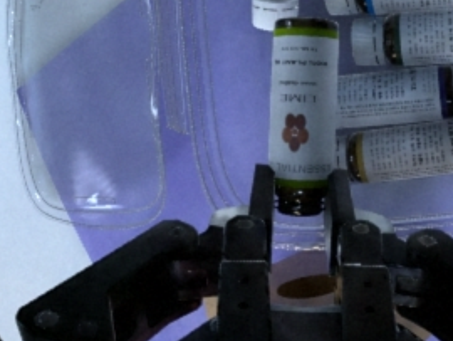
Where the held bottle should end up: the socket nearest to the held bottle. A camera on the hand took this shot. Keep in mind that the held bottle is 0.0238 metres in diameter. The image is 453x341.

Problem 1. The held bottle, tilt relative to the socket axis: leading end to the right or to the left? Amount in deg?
11° left
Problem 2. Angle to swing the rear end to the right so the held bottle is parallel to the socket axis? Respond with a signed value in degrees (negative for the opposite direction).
-11
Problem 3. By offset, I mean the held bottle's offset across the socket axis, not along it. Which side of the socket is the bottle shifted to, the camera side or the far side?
The camera side, 4.1 mm.
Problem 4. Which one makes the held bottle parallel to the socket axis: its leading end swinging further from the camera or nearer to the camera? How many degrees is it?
3° nearer
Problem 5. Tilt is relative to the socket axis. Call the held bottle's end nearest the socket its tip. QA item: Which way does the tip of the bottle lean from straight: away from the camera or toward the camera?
The tip leans 3° away from the camera.
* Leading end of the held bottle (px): [299, 211]
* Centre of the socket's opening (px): [311, 285]
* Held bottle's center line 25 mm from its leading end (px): [301, 144]
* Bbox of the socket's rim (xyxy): [276, 274, 347, 298]
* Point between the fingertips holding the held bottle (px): [299, 190]
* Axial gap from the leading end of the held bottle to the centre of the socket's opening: 30.6 mm
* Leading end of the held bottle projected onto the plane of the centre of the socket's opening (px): [312, 289]
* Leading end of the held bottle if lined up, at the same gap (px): [298, 209]
